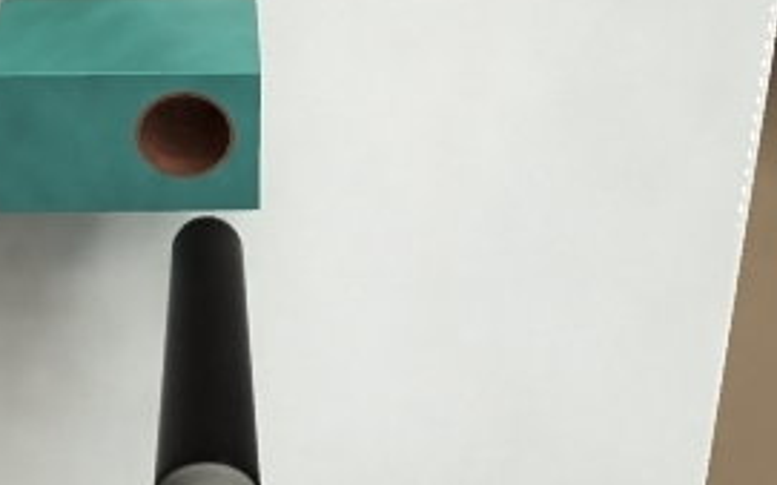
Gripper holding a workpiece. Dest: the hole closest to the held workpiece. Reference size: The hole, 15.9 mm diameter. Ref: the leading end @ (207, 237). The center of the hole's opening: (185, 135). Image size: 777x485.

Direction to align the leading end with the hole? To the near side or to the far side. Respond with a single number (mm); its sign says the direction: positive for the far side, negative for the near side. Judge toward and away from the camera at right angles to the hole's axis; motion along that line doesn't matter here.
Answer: -1.5
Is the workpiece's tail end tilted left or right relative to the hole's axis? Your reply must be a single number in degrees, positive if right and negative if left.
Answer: 1
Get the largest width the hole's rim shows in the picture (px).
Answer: 90
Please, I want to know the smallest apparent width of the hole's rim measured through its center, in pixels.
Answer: 77
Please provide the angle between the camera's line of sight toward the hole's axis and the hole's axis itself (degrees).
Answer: 31
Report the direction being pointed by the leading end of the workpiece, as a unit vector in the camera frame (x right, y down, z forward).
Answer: [-0.02, -0.53, 0.85]
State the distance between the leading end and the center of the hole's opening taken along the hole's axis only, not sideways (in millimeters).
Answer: 28.3
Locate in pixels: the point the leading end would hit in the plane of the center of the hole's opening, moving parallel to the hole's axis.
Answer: (208, 143)
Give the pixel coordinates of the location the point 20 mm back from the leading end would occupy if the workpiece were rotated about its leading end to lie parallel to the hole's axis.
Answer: (206, 321)
